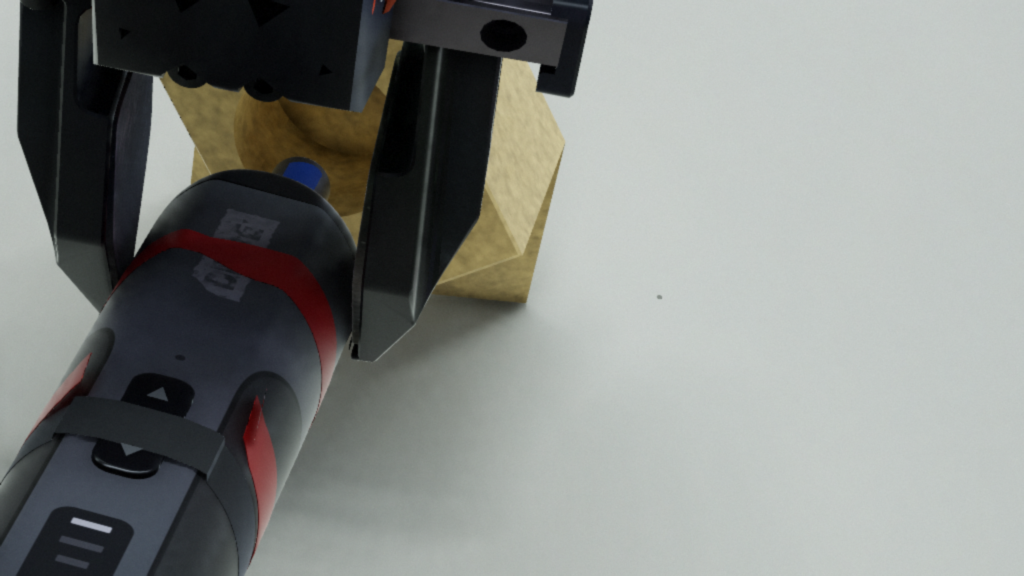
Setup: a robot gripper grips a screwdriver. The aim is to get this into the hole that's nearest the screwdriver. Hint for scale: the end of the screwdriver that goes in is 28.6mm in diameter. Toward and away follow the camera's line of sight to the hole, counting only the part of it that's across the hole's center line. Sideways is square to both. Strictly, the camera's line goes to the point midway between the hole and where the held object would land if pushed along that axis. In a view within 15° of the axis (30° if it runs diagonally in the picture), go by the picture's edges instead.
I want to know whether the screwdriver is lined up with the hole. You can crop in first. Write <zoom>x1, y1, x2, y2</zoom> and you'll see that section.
<zoom>0, 0, 570, 570</zoom>
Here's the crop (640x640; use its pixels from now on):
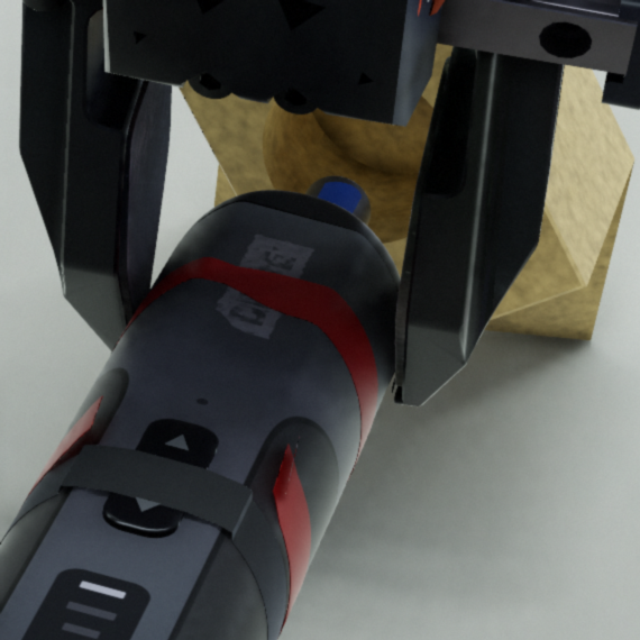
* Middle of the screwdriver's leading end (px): [337, 206]
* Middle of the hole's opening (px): [357, 156]
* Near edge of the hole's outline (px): [401, 78]
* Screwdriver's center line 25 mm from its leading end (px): [299, 281]
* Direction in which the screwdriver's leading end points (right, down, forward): [0.15, -0.45, 0.88]
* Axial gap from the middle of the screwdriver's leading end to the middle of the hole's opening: 24 mm
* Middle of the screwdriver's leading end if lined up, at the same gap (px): [321, 220]
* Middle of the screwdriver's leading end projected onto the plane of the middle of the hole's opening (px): [373, 143]
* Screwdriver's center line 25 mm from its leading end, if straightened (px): [296, 280]
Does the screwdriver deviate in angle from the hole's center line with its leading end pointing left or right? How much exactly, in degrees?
1° left
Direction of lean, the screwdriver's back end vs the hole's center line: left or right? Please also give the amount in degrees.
1° right
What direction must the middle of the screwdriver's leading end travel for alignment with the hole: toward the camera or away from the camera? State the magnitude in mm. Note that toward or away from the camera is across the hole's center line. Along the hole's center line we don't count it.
3 mm away
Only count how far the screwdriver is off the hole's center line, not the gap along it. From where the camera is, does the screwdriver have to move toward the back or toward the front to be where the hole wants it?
back
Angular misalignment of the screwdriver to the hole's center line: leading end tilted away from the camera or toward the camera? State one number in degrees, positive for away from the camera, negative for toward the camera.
0
